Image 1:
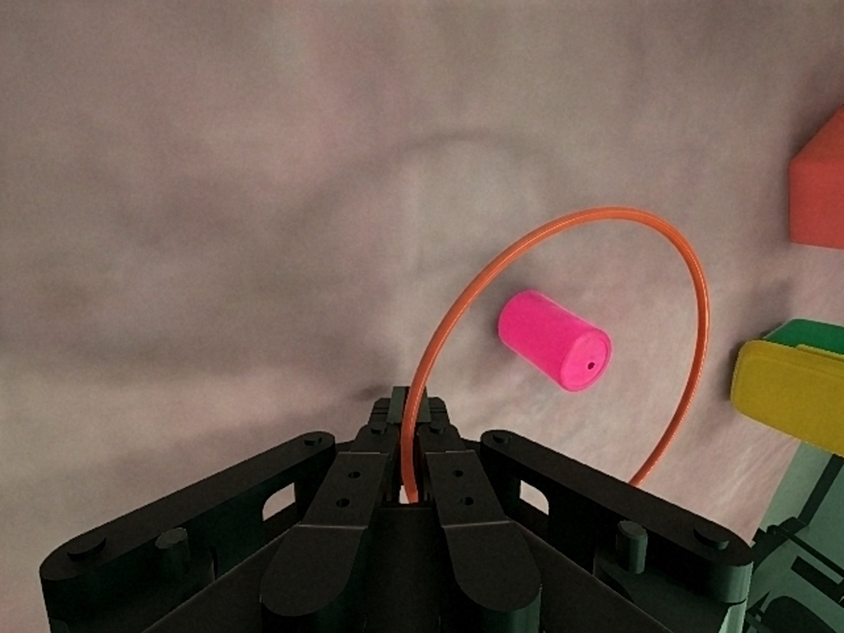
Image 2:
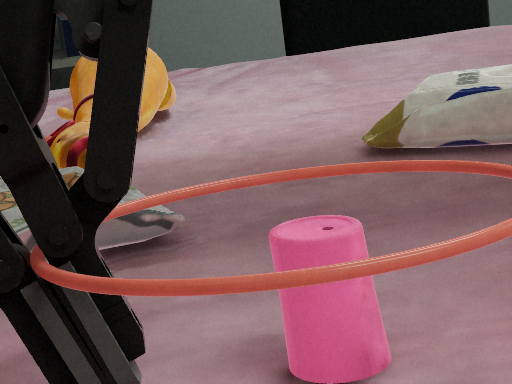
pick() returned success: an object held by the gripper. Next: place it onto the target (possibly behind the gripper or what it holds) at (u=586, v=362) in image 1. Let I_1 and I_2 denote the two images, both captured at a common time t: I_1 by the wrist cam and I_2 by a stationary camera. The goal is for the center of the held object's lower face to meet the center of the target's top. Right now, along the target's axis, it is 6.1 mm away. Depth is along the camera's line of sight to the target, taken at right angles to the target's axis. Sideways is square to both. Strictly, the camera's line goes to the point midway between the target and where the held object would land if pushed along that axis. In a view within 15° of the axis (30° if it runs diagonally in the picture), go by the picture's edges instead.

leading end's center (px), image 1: (575, 401)
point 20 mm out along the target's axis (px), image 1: (631, 388)
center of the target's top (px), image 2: (315, 227)
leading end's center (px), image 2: (291, 222)
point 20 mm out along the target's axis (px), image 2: (307, 161)
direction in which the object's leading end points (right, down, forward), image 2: [0.13, 0.98, 0.17]
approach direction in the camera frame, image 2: [0.12, 0.97, 0.23]
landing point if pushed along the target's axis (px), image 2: (294, 243)
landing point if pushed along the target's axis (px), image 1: (563, 393)

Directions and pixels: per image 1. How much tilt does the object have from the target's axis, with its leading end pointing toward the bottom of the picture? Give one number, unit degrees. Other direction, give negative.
+3

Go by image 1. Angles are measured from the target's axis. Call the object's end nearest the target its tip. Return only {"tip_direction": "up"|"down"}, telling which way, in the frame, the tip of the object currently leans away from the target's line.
{"tip_direction": "down"}

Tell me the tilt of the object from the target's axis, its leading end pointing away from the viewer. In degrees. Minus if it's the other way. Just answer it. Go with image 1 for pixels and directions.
+2

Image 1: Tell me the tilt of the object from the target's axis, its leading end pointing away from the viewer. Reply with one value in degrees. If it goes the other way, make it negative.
+2

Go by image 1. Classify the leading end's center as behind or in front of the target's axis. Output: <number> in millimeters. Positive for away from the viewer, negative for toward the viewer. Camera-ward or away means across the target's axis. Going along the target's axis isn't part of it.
0

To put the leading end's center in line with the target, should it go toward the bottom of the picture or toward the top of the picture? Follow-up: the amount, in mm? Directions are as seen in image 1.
up, 15 mm

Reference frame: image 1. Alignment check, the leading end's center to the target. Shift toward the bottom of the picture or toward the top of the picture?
up

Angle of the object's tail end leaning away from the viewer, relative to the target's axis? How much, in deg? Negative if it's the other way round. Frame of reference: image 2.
+3

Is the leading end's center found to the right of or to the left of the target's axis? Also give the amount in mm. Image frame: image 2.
left, 6 mm

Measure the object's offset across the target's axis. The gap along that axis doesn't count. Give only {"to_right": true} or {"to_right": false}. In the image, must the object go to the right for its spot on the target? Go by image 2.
{"to_right": true}
